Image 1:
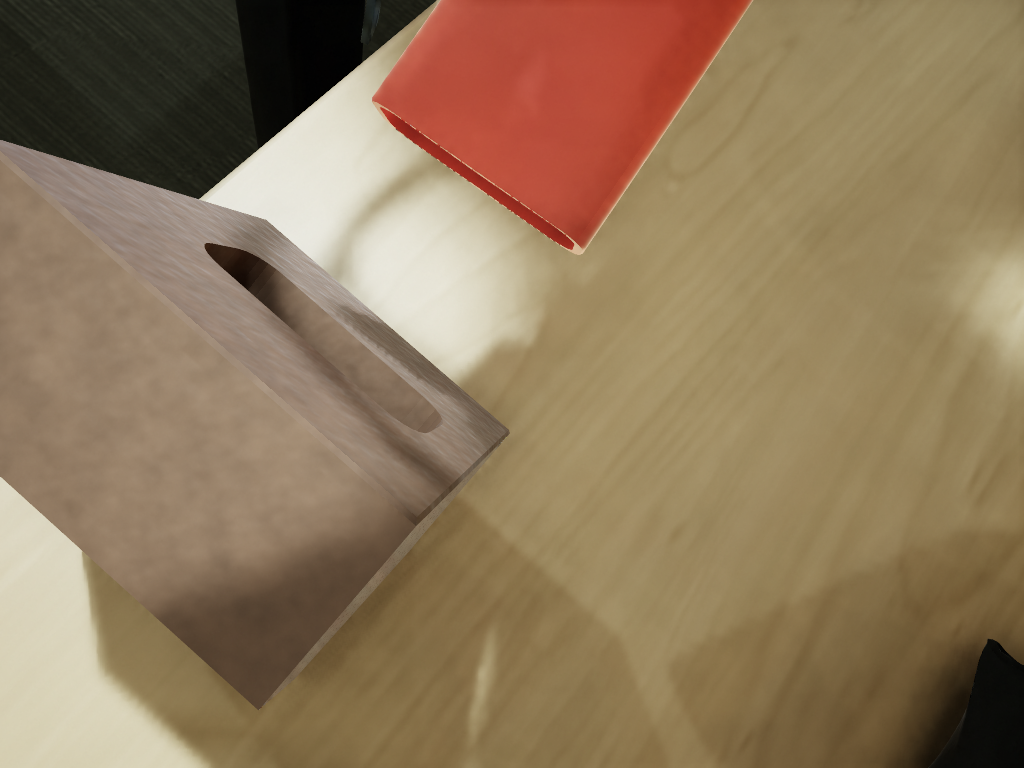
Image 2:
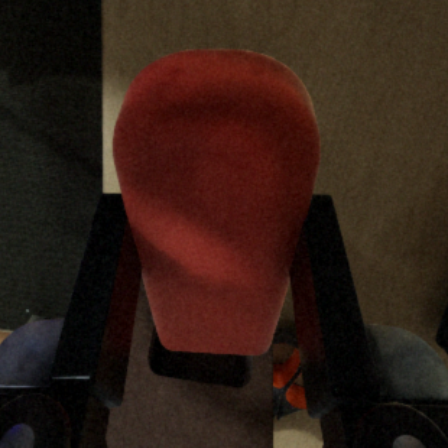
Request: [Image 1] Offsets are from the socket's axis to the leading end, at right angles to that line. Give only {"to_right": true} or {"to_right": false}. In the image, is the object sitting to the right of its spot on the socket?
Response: {"to_right": true}

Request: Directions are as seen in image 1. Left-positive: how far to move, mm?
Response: 3 mm

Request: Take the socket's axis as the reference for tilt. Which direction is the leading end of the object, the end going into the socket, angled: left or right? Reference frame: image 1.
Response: right

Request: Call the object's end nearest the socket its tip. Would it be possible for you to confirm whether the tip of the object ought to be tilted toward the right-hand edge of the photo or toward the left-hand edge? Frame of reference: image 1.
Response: It ought to be tilted toward the left-hand edge.

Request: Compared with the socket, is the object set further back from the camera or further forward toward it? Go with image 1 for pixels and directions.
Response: Further back

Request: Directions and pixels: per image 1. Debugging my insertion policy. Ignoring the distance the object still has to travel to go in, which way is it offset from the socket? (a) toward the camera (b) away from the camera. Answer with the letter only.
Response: b

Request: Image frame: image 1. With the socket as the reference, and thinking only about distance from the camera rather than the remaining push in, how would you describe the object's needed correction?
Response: Closer to the camera

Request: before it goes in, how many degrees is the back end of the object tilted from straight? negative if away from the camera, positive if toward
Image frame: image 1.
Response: -6°
